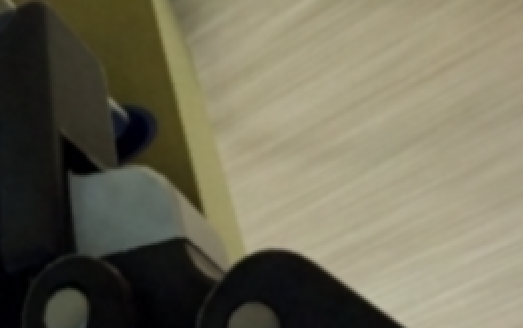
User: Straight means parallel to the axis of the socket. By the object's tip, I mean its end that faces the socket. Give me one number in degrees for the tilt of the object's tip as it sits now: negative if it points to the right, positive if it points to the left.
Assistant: -10°
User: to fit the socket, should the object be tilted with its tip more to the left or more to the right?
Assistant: left
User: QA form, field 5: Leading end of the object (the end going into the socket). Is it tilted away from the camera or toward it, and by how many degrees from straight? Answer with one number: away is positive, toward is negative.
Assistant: 10°
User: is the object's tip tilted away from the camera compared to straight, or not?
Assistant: yes
